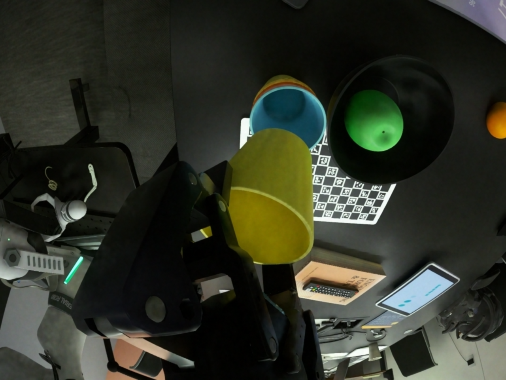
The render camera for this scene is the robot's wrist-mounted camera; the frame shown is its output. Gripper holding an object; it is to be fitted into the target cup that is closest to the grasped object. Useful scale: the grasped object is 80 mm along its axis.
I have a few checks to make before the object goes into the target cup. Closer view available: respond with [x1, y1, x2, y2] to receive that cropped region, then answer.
[160, 80, 410, 330]
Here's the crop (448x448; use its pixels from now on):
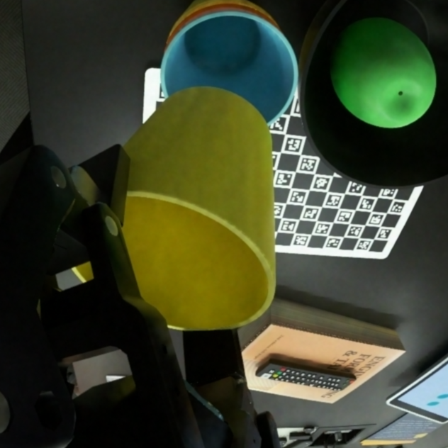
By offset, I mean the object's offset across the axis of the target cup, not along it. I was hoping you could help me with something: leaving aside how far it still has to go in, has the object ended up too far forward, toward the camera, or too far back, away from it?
back
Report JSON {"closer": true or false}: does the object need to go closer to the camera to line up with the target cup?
{"closer": true}
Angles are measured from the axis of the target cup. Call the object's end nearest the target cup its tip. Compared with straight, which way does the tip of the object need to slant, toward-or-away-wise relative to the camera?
Away from the camera
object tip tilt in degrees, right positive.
14
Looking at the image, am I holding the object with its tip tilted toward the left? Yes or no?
No
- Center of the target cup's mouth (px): (229, 78)
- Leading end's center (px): (211, 138)
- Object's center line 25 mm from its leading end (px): (199, 171)
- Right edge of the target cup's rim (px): (294, 72)
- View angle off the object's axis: 38°
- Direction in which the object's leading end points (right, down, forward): [0.29, -0.68, 0.68]
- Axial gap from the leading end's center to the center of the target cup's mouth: 0.0476 m
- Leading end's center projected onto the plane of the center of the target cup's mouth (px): (208, 96)
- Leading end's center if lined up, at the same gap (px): (237, 117)
